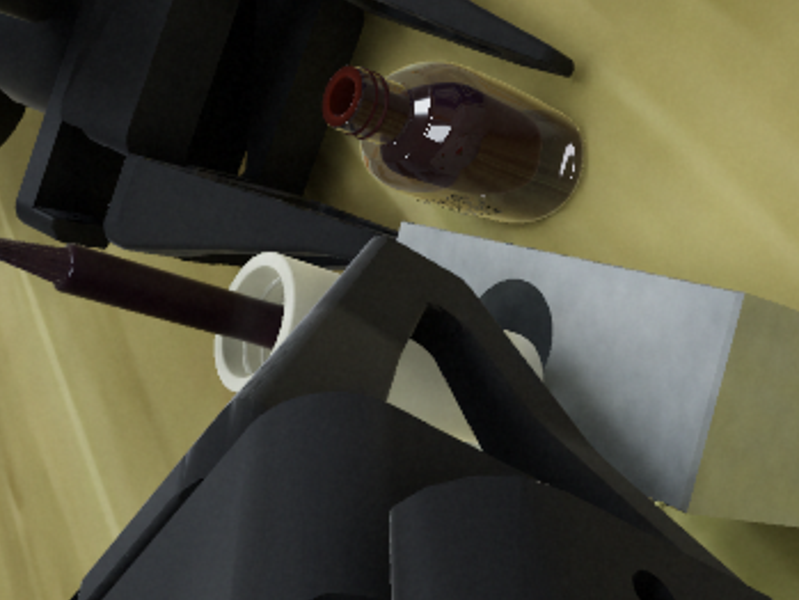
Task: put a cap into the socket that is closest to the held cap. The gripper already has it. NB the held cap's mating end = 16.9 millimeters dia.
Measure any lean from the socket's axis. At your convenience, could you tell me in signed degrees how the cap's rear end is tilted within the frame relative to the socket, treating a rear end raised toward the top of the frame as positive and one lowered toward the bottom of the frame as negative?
+3°

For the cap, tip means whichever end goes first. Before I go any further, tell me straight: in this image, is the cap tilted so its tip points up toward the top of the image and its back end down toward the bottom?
No

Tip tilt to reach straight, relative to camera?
4° away from the camera.

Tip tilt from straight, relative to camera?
4° toward the camera.

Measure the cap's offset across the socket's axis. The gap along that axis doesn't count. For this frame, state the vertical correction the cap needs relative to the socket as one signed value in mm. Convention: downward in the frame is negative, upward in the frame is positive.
+6.9 mm

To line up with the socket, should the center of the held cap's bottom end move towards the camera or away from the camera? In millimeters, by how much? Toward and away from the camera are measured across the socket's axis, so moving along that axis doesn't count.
away, 3.1 mm

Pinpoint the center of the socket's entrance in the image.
(505, 339)

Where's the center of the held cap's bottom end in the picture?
(503, 390)

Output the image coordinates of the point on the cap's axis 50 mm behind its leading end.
(181, 301)

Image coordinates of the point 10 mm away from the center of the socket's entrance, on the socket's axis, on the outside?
(454, 327)

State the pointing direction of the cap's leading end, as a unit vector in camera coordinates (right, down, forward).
[0.77, 0.26, 0.58]

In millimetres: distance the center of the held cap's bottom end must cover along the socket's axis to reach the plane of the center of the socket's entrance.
1.6 mm

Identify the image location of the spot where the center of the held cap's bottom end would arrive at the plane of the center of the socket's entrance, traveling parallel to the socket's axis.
(511, 391)

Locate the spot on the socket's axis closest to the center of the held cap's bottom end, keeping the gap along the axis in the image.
(497, 337)

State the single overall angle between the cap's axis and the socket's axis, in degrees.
5 deg
